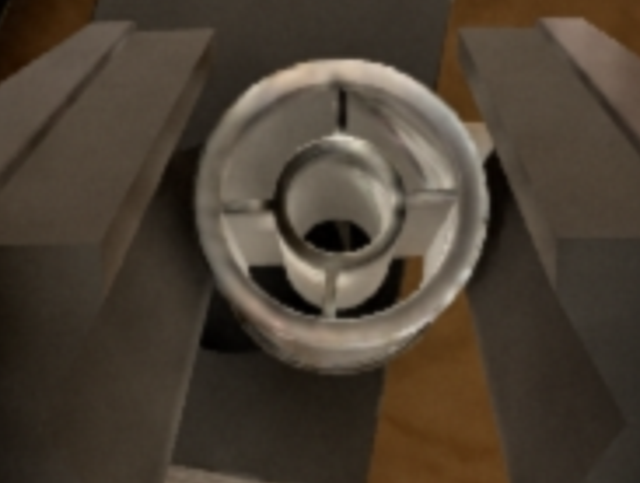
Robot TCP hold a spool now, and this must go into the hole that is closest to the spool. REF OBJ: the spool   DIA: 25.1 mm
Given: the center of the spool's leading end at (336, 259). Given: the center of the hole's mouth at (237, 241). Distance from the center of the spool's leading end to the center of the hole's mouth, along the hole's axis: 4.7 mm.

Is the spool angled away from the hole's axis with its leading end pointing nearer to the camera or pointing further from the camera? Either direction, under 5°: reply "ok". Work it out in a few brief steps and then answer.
If it were straight, the spool would be seen about 17° from end-on
It's seen about 8° from end-on
Its tail end leans 17 - 8 = 9° nearer to the camera, so its leading end points further from the camera
Final answer: further

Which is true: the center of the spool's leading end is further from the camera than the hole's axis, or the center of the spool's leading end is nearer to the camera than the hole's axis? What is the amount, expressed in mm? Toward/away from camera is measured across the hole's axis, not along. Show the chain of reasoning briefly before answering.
Leading end at (336, 259), hole at (237, 241)
Gap along the axis ≈ 4.7 mm
Pushed straight in, it lands at (335, 271)
Its miss has a component of 36.0 px nearer to the camera
Scale that way ≈ 8.44 px/mm
Offset = 36.0 / 8.44 = 4.3 mm
Final answer: 4.3 mm nearer

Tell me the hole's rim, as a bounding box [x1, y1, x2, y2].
[125, 136, 350, 353]

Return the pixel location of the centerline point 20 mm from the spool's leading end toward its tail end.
(338, 228)

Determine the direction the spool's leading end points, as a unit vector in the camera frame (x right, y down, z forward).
[-0.04, 0.07, 1.00]

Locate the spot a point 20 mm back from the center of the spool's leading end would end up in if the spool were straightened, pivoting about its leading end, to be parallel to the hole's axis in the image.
(340, 197)

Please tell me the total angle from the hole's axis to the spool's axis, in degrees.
9
